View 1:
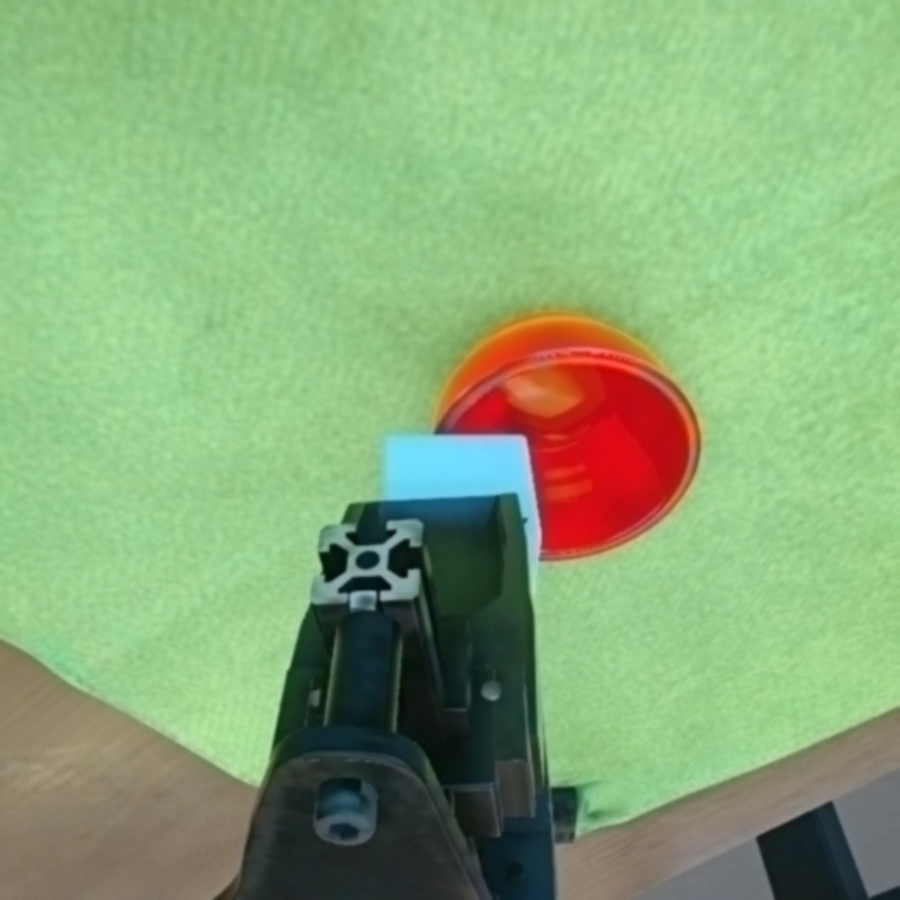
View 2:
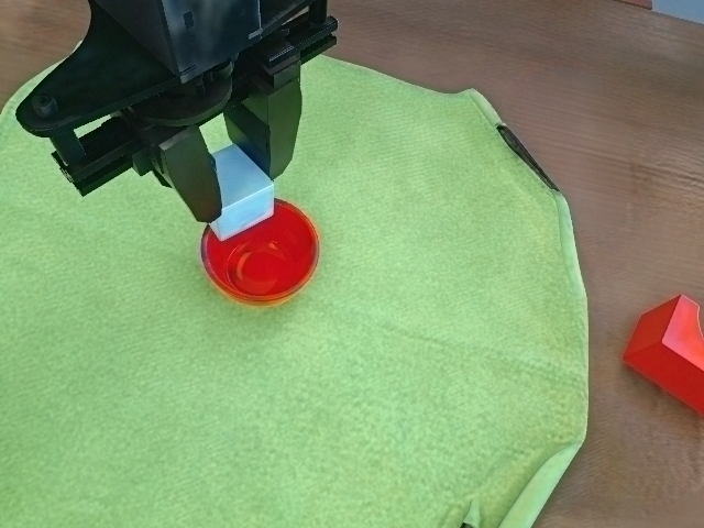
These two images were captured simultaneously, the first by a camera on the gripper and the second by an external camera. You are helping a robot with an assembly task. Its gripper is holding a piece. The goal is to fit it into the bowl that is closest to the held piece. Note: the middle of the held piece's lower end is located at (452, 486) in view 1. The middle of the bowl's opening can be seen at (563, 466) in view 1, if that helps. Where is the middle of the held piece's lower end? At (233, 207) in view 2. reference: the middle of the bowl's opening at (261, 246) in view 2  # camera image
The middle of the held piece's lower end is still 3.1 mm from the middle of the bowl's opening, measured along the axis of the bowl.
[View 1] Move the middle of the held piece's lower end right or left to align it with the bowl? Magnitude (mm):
Right, 19.3 mm
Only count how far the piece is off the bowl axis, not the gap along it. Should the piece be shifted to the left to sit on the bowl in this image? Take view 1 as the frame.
No
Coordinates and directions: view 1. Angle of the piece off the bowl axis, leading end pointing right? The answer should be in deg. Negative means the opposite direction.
1
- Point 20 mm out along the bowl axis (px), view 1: (582, 550)
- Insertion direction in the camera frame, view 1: [-0.06, -0.65, 0.76]
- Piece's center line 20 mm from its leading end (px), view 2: (229, 179)
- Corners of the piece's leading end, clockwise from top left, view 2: (191, 199), (244, 174), (274, 215), (220, 243)
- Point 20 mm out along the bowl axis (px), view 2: (261, 222)
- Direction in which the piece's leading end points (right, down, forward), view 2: [-0.14, 0.42, 0.90]
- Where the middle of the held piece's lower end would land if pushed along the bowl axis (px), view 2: (233, 211)
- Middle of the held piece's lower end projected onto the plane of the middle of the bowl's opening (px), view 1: (450, 474)
